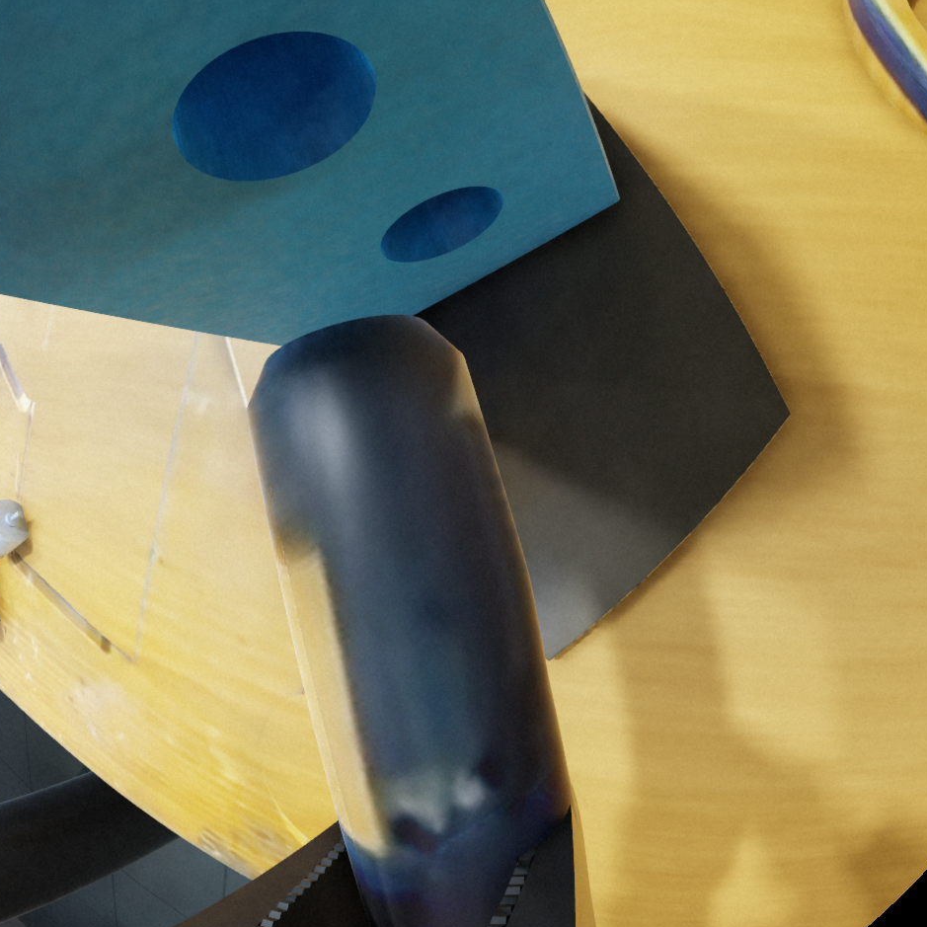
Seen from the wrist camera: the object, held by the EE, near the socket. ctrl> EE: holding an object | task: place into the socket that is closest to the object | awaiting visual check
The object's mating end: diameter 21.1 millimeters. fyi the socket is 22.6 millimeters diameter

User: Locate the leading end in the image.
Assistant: (347, 349)

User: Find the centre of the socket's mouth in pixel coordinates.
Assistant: (277, 114)

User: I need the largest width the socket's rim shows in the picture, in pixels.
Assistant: 212 px

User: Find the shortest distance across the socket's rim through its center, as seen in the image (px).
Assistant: 139 px

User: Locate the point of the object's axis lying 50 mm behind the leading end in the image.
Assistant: (464, 842)

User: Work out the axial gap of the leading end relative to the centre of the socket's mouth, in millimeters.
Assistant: 25.1 mm

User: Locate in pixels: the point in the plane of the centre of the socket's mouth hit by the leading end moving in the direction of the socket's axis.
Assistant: (277, 148)

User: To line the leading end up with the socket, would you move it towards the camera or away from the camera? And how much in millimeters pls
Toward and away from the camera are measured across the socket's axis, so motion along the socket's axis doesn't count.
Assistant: towards, 5.6 mm

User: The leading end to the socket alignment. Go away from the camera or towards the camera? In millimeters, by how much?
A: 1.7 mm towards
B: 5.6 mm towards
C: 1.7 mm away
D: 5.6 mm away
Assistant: B

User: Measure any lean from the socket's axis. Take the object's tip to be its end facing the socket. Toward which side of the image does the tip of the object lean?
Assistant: Right
